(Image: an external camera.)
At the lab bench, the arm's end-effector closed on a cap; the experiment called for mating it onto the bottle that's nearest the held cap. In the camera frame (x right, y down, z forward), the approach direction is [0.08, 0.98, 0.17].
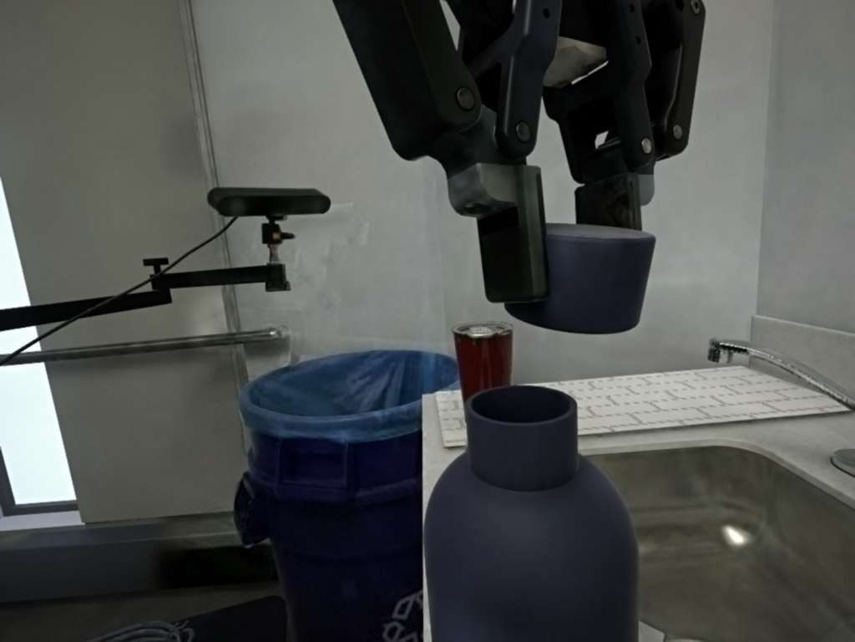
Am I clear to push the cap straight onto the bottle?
Not yet. Tilt the cap's top 8.2° left and 7.2° away from the camera, pivoting on its leading end. Shift the cap 16.6 mm left and 8.5 mm toward the camera. Then slide it straight on.
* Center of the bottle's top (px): (519, 402)
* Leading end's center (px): (568, 313)
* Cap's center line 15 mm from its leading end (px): (574, 268)
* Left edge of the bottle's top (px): (465, 401)
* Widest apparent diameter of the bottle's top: 112 px
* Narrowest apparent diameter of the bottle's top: 41 px
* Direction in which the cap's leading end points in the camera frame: [-0.03, 0.95, 0.32]

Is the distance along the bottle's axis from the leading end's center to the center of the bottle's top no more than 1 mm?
No
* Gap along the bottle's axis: 28.5 mm
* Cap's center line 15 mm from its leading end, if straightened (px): (567, 267)
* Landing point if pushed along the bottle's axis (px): (569, 395)
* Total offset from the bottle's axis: 18.6 mm
